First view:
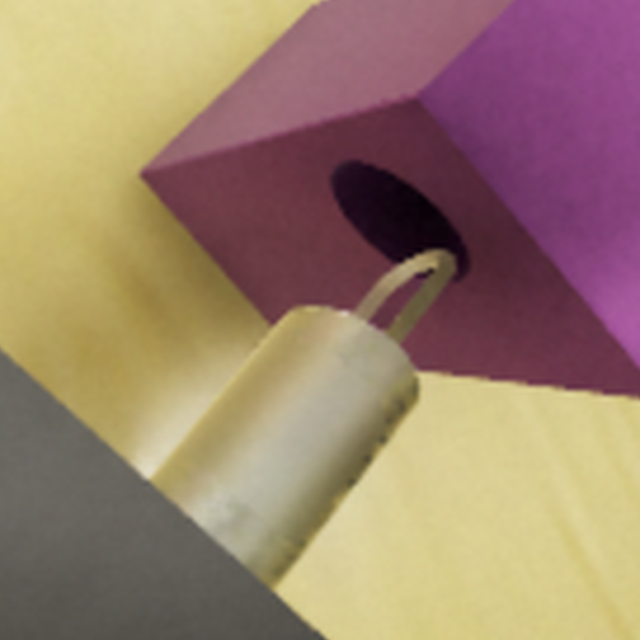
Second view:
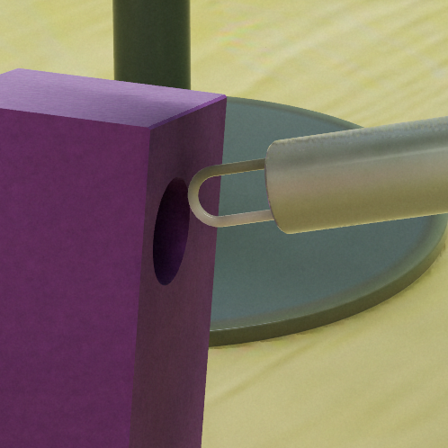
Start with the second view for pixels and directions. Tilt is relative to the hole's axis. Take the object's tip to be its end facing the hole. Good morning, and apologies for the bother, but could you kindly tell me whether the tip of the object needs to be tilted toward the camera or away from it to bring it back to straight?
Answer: Toward
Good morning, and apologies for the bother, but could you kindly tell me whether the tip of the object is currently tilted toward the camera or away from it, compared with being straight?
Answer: Away
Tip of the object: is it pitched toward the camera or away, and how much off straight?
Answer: Away, 3°
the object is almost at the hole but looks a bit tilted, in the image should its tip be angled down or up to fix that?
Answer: its tip should be angled up.
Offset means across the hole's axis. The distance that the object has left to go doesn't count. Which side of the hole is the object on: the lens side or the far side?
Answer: the far side
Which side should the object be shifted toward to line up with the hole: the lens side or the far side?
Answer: the lens side
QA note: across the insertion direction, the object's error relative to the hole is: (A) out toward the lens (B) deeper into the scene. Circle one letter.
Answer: B
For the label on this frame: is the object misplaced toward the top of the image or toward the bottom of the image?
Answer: Top
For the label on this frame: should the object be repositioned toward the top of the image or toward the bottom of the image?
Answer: Bottom
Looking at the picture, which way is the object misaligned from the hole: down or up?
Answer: Up
